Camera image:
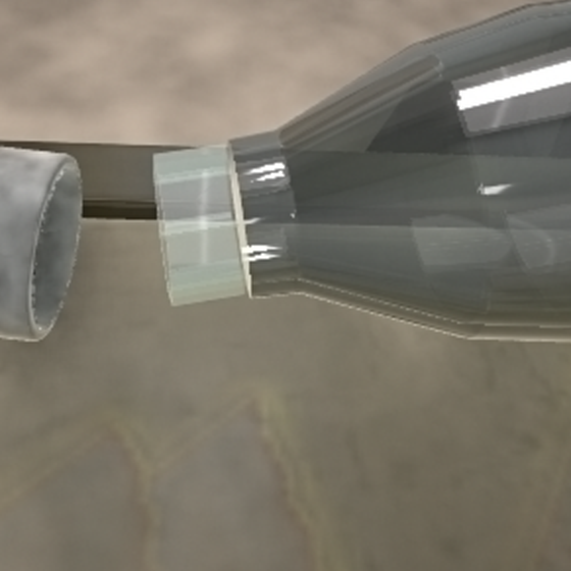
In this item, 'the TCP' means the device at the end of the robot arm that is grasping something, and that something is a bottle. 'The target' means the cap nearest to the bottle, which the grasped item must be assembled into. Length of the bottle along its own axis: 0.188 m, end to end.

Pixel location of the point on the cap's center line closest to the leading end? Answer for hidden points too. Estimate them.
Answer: [160, 257]
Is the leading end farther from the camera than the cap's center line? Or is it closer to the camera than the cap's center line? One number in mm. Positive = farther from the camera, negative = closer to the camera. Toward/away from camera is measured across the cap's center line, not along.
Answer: -2
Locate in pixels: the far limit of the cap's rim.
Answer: [75, 247]
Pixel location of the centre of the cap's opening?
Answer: [57, 246]
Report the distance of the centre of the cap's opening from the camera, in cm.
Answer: 14.5 cm
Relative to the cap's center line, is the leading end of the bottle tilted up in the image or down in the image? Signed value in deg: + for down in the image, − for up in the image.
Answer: 15
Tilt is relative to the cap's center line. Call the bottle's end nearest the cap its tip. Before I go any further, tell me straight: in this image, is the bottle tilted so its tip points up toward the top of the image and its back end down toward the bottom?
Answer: No
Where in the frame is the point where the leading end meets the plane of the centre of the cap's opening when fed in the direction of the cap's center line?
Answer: [59, 217]
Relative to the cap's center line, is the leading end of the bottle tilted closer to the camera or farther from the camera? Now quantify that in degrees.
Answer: 5° closer
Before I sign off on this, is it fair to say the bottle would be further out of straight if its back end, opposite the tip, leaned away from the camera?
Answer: Yes
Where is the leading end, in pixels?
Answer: [162, 229]
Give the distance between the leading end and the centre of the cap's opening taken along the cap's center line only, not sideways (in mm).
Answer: 16
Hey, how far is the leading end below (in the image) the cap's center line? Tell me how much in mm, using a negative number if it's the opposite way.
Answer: -4
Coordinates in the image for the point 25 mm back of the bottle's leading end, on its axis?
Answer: [317, 205]
